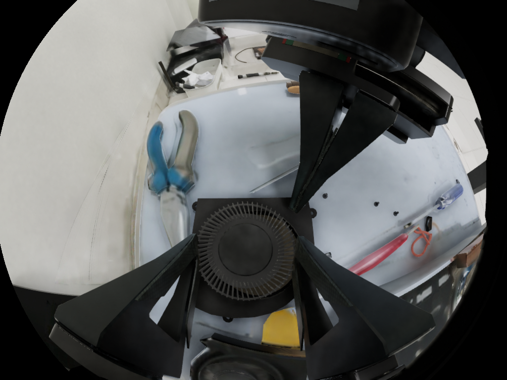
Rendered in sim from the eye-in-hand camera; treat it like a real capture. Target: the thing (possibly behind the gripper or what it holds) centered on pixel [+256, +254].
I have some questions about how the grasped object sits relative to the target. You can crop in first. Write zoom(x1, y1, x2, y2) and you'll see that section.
zoom(130, 160, 310, 340)
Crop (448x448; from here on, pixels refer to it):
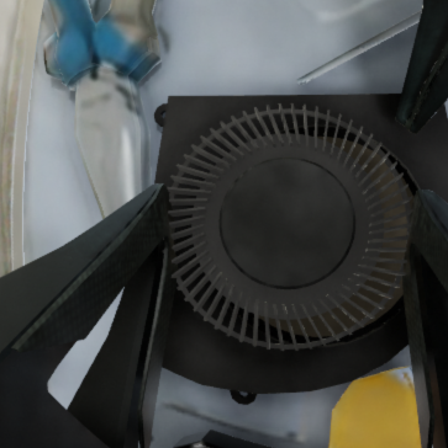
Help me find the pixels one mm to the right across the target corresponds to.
3.8
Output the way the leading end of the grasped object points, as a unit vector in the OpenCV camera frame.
[-0.02, 0.47, 0.88]
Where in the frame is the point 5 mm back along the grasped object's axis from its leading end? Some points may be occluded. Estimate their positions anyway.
(287, 221)
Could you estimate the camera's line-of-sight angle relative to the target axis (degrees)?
5°
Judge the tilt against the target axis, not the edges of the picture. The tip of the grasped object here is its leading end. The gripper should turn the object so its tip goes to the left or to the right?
So the tip goes to the right.
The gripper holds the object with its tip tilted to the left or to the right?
The tip is tilted to the left.
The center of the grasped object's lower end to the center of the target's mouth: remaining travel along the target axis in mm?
Hard to tell when looking along the axis: roughly 6 to 19 mm. A look from the side would settle it.
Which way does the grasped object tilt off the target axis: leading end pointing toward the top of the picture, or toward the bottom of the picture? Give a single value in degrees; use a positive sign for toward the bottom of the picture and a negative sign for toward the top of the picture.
+7
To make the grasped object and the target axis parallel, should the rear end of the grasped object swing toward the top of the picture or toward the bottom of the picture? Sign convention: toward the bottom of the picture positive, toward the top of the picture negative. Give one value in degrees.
+7
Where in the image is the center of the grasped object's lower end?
(287, 224)
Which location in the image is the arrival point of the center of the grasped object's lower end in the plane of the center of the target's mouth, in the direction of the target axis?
(296, 226)
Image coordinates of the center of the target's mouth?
(314, 235)
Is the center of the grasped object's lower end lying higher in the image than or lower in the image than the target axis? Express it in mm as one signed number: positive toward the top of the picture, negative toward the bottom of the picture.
+2.4
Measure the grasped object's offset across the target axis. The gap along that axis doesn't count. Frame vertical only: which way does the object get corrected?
Toward the bottom
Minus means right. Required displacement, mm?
-5.0 mm
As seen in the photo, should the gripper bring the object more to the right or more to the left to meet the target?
It should bring it more to the right.
